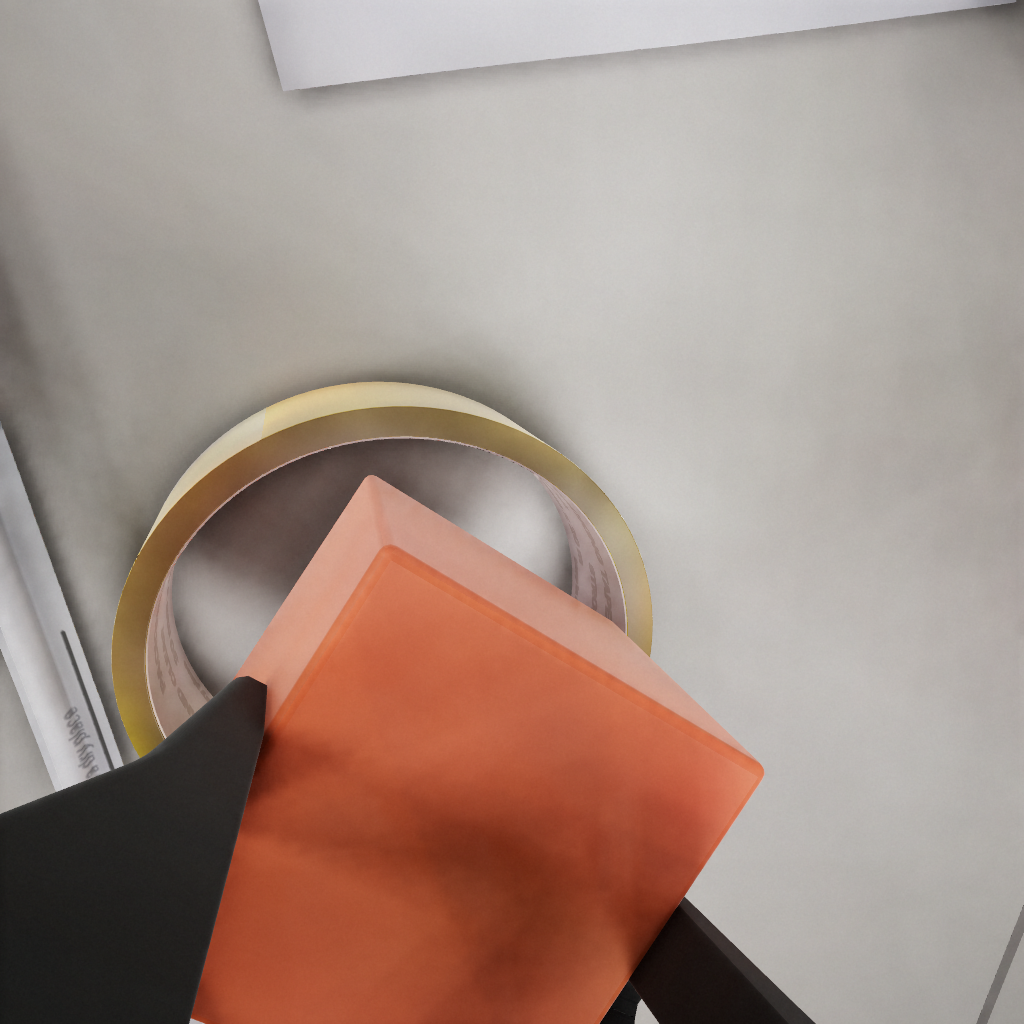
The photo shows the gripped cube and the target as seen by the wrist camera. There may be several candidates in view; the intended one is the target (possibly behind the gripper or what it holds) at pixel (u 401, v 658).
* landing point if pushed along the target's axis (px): (407, 665)
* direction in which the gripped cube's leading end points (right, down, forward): [-0.20, -0.18, 0.96]
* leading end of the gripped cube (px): (411, 683)
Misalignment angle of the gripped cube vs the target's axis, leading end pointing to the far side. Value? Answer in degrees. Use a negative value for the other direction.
6
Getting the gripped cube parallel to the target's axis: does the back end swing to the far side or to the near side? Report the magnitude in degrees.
6° to the far side
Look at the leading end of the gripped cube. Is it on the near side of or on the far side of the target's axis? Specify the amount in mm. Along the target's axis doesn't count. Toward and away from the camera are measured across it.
1.5 mm to the far side
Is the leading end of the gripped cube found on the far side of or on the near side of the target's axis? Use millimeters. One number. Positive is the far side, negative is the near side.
1.5
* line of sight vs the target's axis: 27°
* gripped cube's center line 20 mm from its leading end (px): (423, 740)
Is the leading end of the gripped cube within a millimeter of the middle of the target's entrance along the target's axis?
no
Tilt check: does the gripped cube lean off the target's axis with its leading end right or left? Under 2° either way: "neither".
neither
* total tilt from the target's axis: 6°
